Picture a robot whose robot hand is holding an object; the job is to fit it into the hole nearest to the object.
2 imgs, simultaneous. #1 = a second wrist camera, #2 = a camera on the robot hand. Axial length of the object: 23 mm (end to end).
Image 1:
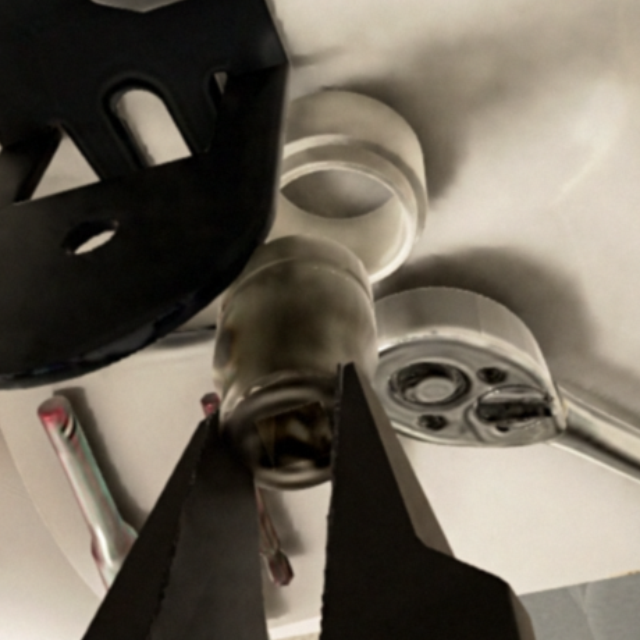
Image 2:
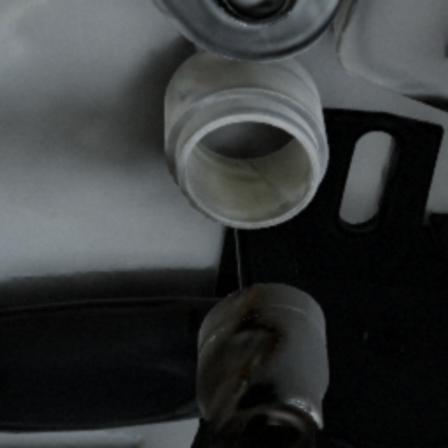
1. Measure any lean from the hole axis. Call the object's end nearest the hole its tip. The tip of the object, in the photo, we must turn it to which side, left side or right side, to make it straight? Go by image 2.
left
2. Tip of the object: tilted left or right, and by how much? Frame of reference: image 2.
Right by 4°
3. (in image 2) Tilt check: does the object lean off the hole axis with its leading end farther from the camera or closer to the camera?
Farther
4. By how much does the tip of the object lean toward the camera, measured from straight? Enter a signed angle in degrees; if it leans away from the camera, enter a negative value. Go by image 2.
-2°
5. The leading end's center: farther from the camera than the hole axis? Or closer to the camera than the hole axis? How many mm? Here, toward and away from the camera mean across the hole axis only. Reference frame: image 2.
9.5 mm farther
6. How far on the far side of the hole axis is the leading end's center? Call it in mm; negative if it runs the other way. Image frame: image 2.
+9.5
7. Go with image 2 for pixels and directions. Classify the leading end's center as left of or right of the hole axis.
Left
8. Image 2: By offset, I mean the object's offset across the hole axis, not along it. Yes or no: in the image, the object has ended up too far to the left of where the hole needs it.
Yes
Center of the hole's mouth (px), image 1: [336, 228]
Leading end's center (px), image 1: [296, 302]
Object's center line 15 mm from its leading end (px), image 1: [300, 391]
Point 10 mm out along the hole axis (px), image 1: [335, 269]
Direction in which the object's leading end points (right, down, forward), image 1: [-0.07, -0.67, 0.74]
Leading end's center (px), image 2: [260, 329]
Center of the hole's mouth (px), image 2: [248, 174]
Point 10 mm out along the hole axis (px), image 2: [253, 211]
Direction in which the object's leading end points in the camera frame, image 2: [-0.05, -0.65, 0.76]
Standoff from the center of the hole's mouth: 27.6 mm
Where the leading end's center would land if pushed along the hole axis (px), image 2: [247, 220]
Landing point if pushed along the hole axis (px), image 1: [305, 178]
